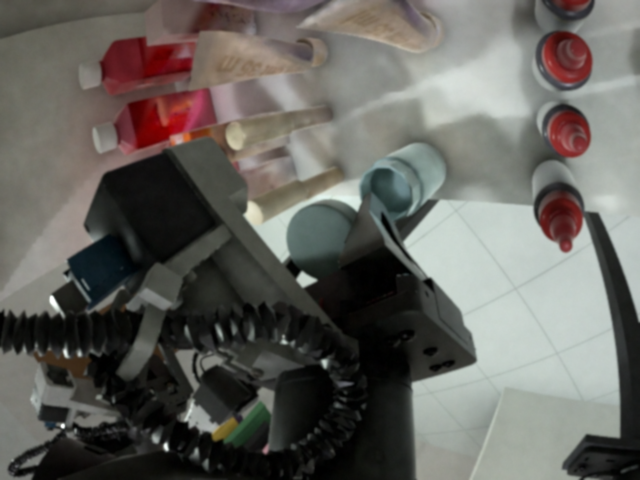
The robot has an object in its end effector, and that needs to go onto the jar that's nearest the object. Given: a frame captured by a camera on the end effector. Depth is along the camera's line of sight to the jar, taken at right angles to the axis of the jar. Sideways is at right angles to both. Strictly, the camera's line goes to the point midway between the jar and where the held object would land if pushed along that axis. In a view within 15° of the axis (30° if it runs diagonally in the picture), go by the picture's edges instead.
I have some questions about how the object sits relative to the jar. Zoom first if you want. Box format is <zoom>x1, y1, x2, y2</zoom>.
<zoom>270, 110, 440, 280</zoom>
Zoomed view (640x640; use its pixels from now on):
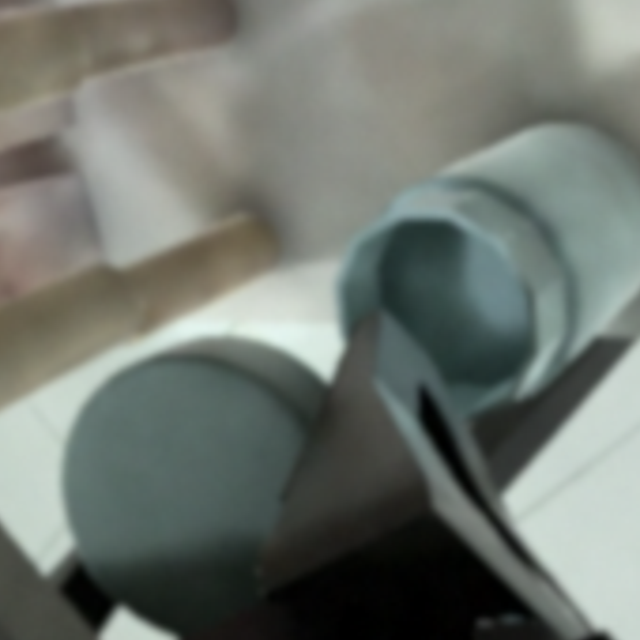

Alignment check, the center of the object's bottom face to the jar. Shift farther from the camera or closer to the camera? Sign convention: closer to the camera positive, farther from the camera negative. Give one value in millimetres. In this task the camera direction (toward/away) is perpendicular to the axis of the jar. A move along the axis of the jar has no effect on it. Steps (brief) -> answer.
Leading end at (235, 473), jar at (432, 318)
Gap along the axis ≈ 34.3 mm
Pushed straight on, it lands at (350, 389)
Its miss has a component of 108.0 px farther from the camera
Scale that way ≈ 5.03 px/mm
Offset = 108.0 / 5.03 = 21.5 mm
Final answer: 21.5

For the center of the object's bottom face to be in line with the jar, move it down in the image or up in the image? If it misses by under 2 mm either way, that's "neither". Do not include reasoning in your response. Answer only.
neither

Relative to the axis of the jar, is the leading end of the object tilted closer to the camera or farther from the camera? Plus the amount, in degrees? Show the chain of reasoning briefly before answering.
If it were straight, the object would be seen about 44° from end-on
It's seen about 28° from end-on
Its back end leans 44 - 28 = 16° closer to the camera, so its leading end points farther from the camera
Final answer: farther, 16 degrees
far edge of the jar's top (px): (358, 372)
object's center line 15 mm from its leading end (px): (194, 505)
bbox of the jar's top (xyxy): [334, 207, 539, 422]
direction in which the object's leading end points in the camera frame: [0.41, -0.30, 0.86]
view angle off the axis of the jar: 32 degrees
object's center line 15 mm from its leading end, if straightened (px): (173, 518)
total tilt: 16 degrees
